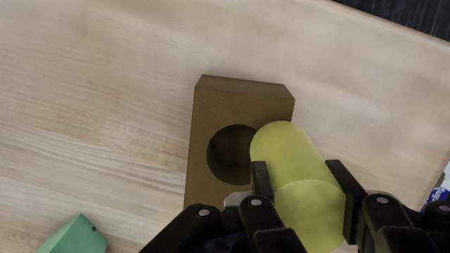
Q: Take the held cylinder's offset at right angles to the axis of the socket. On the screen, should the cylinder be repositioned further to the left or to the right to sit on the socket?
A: It should be repositioned further to the left.
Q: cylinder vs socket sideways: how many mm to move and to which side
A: 26.1 mm, left
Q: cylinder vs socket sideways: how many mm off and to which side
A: 26.1 mm, right
